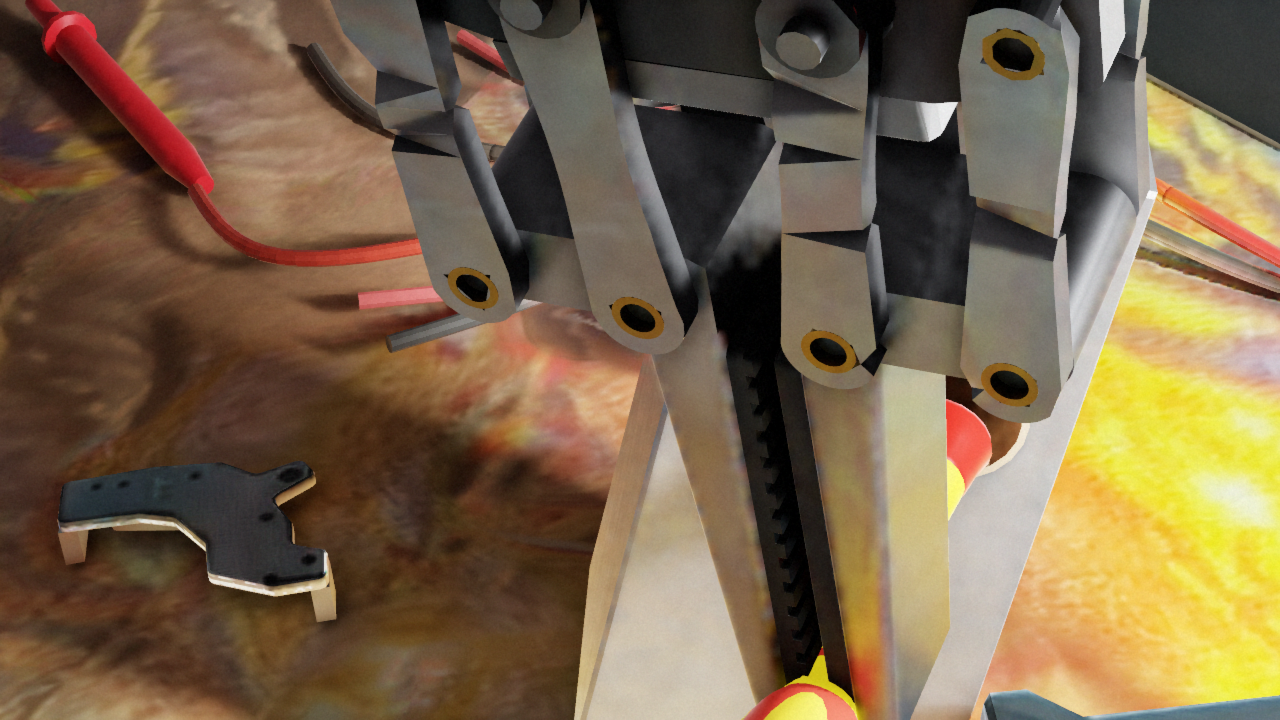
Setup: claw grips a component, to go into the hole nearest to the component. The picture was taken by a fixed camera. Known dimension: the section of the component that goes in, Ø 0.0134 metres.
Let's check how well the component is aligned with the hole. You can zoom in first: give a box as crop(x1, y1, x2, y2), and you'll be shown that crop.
crop(780, 250, 1030, 500)
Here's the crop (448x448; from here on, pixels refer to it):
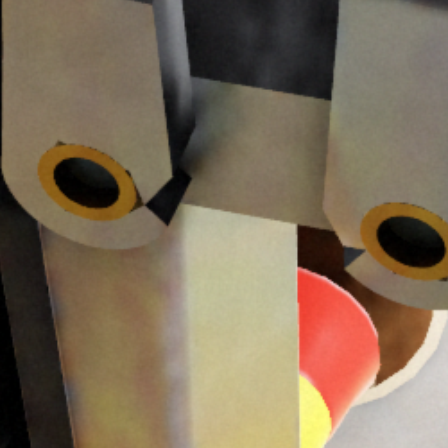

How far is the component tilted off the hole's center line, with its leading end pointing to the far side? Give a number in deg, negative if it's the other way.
-11

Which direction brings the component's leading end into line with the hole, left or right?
right

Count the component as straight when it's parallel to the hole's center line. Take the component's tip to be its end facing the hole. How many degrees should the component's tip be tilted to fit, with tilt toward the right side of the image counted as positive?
-21°

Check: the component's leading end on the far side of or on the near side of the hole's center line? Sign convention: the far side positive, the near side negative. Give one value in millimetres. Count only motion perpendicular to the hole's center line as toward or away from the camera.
-3.5

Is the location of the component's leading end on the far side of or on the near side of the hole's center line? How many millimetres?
3.5 mm to the near side

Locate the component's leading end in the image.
(298, 319)

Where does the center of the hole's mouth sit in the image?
(321, 307)

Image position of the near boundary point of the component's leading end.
(288, 253)

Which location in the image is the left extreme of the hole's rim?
(208, 314)

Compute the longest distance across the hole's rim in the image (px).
225

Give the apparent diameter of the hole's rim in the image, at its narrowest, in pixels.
183

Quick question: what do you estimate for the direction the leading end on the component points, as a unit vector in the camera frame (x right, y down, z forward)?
[0.38, -0.67, 0.63]

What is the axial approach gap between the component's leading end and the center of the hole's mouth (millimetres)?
6.4

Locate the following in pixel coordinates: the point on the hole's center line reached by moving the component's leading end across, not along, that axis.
(324, 357)

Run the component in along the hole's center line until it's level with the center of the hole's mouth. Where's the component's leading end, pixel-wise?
(295, 269)
